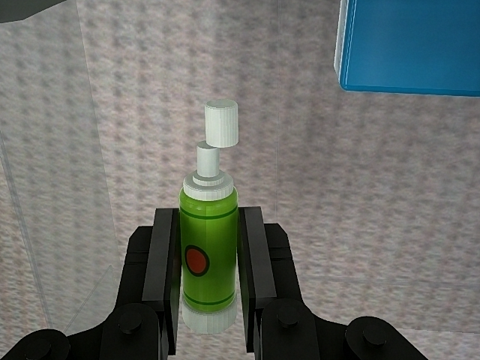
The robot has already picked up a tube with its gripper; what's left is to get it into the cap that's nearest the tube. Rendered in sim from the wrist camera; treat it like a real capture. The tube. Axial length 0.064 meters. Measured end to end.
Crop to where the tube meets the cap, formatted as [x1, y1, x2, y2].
[120, 110, 270, 260]
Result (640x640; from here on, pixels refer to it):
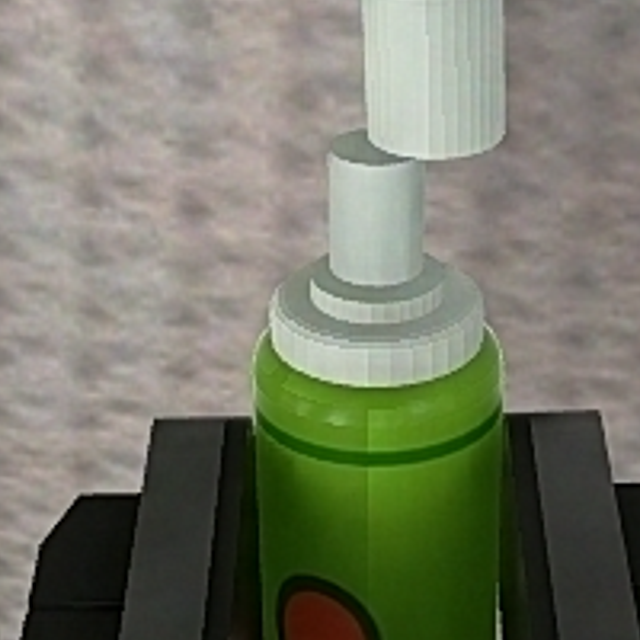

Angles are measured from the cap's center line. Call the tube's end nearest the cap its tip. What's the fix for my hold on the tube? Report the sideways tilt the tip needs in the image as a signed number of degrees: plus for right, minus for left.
-2°

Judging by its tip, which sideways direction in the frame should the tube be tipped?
Left

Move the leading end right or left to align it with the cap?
right

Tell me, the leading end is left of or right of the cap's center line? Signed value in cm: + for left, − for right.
0.4

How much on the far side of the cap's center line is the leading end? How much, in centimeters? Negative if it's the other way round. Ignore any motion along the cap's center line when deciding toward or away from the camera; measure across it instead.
-0.2

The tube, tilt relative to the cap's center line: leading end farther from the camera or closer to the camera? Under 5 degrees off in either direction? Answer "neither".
neither
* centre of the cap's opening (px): [435, 132]
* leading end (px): [376, 146]
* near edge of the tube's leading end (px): [376, 165]
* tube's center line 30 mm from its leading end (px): [380, 524]
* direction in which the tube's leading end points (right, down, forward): [0.02, -0.89, -0.46]
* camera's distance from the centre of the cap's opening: 13.3 cm

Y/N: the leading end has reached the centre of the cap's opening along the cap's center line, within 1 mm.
yes
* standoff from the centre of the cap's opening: 0.0 cm
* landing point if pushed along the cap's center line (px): [376, 143]
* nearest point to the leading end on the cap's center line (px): [436, 135]
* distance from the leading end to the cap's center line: 0.4 cm
